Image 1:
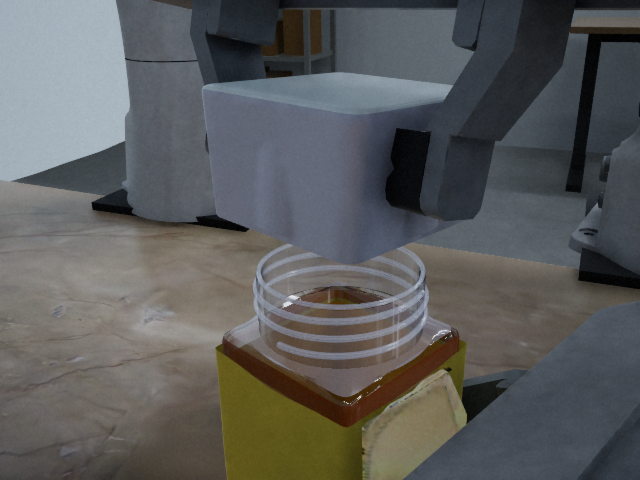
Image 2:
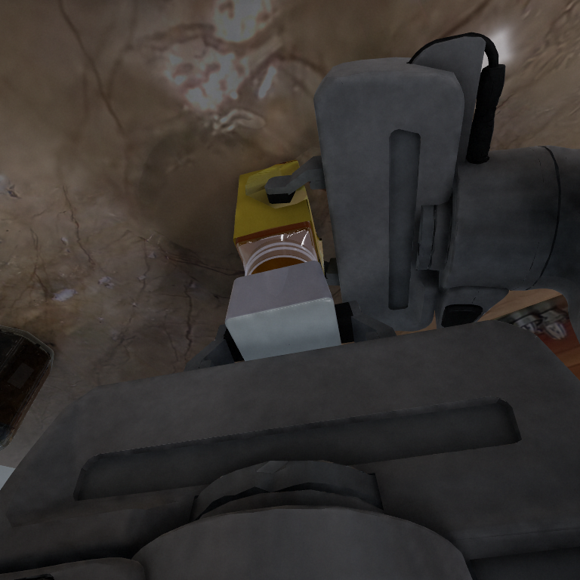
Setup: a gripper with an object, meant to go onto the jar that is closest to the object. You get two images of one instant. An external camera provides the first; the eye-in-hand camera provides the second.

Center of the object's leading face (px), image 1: (342, 215)
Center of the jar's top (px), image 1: (340, 266)
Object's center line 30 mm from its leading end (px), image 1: (346, 105)
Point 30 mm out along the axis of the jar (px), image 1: (339, 163)
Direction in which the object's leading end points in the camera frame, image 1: [-0.02, 0.94, 0.35]
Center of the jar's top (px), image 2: (282, 285)
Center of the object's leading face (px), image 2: (285, 300)
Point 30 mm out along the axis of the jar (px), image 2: (286, 319)
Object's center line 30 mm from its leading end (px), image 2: (288, 337)
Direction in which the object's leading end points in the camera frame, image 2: [-0.07, -0.64, 0.76]
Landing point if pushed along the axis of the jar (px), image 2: (283, 284)
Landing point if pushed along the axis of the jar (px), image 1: (342, 266)

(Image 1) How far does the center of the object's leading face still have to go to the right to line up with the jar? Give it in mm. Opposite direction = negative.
-0.7

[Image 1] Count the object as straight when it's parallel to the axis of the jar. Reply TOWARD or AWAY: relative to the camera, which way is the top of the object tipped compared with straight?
AWAY

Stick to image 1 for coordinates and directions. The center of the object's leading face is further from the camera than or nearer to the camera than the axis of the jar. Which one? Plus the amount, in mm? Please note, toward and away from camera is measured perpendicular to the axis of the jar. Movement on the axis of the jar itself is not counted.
Nearer, 0.1 mm

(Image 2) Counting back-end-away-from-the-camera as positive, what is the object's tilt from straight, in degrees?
-2.8 degrees

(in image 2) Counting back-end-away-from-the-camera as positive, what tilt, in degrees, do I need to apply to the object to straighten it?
2.8 degrees

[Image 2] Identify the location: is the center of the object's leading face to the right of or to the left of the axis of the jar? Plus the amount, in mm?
Right, 0.5 mm
